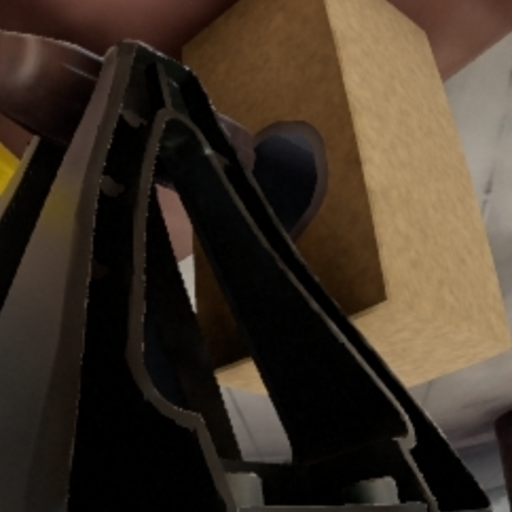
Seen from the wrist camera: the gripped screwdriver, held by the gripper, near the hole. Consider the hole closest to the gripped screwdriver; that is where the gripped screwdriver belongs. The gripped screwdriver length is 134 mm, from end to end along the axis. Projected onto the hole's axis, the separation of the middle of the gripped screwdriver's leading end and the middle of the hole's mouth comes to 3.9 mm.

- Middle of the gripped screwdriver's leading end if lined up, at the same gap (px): (254, 180)
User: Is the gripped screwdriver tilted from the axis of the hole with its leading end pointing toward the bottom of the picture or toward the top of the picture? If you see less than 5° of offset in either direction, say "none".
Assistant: none
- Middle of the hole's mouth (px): (270, 188)
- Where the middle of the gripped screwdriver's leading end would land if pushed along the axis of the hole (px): (249, 176)
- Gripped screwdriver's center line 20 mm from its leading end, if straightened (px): (139, 123)
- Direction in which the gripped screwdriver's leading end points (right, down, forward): [0.80, 0.34, 0.50]
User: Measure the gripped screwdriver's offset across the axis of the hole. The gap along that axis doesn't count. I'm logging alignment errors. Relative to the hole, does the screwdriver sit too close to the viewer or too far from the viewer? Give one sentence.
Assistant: It sits too far from the viewer.
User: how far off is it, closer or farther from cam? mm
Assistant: farther, 6 mm
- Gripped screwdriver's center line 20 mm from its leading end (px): (139, 127)
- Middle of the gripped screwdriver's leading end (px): (233, 168)
